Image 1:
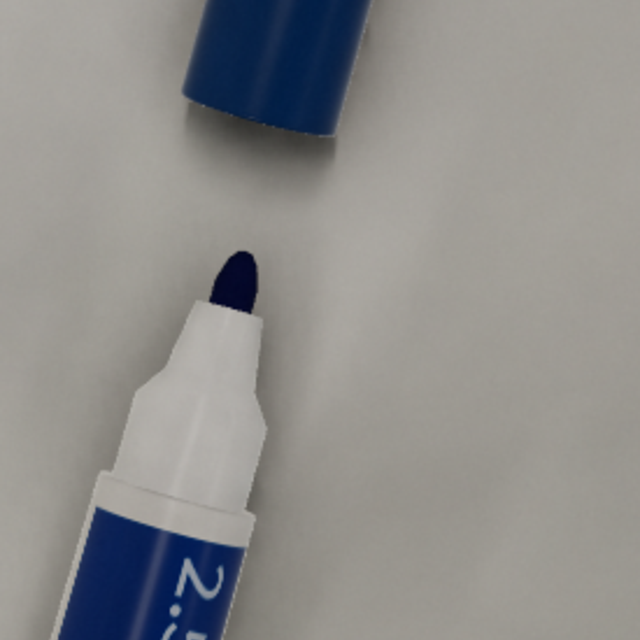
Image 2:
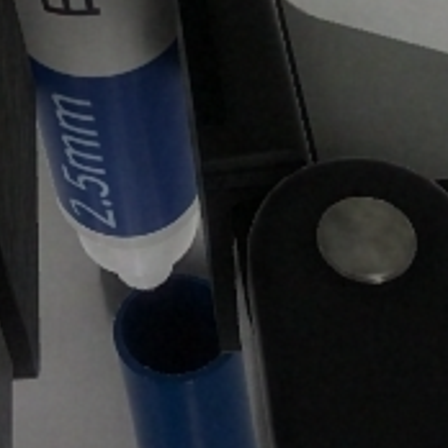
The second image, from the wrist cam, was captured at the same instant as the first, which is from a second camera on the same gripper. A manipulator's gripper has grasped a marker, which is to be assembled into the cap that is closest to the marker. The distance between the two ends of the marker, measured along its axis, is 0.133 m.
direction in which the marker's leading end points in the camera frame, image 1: [0.27, -0.94, 0.20]
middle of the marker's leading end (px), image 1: (246, 250)
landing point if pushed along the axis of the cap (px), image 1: (280, 124)

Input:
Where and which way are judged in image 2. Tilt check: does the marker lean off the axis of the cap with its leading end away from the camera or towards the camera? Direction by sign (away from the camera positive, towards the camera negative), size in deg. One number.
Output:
+14

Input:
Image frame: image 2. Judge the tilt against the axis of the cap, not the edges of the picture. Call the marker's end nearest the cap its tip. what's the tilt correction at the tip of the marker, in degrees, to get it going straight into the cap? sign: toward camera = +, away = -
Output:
+14°
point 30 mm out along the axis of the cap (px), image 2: (145, 154)

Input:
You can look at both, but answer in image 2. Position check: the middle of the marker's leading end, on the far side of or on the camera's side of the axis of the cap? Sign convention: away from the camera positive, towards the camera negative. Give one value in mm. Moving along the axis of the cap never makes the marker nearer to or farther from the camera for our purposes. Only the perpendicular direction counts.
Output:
-4

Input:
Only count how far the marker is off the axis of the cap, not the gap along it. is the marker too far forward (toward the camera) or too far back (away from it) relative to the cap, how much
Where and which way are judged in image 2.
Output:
too far forward, 4 mm
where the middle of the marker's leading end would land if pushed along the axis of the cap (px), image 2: (161, 352)
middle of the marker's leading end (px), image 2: (148, 283)
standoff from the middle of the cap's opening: 13 mm
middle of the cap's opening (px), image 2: (175, 324)
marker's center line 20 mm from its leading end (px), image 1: (189, 451)
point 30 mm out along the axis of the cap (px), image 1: (180, 400)
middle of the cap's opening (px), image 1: (257, 115)
